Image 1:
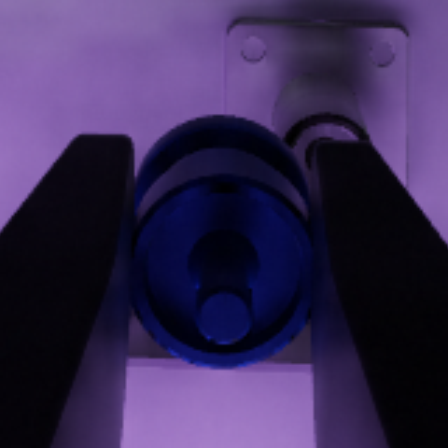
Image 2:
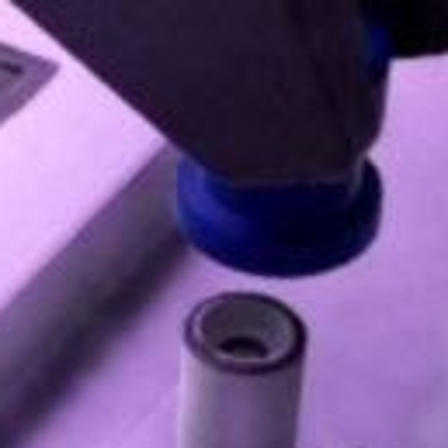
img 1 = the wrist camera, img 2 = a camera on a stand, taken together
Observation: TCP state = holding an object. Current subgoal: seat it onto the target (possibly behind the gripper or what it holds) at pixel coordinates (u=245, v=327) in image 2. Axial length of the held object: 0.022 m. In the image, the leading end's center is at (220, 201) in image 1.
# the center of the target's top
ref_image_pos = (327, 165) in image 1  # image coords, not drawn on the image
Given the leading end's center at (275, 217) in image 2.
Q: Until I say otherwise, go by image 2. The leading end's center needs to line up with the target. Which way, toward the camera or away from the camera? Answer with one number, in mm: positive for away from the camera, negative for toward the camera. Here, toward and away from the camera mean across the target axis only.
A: -9.0
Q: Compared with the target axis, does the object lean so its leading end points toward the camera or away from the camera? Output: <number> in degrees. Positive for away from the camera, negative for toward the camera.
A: 1.8
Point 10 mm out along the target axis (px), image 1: (336, 206)
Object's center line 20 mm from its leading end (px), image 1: (224, 303)
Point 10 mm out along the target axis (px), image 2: (254, 211)
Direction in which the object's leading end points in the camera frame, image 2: [0.04, 0.80, 0.59]
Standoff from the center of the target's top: 2.8 mm
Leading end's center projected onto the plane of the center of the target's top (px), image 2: (273, 248)
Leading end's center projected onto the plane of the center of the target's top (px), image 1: (221, 190)
